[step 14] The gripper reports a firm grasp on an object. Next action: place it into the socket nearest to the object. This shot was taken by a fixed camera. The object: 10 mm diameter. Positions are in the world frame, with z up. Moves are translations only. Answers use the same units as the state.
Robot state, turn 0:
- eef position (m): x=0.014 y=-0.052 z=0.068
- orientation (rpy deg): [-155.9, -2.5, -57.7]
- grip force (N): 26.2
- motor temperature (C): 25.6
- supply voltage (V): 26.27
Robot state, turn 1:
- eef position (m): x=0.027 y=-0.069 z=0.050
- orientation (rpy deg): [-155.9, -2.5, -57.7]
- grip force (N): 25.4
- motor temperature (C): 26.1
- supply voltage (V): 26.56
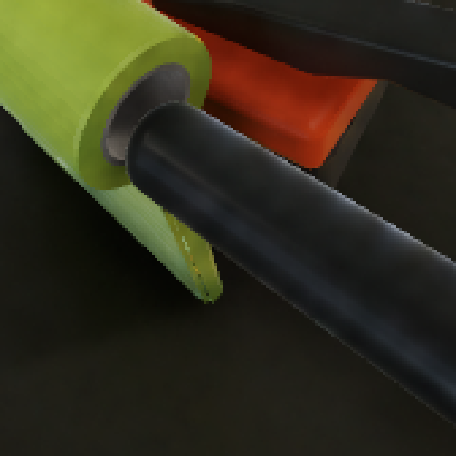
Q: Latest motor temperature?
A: 26.1 C
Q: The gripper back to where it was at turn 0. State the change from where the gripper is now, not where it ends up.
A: x=-0.013 y=0.017 z=0.018
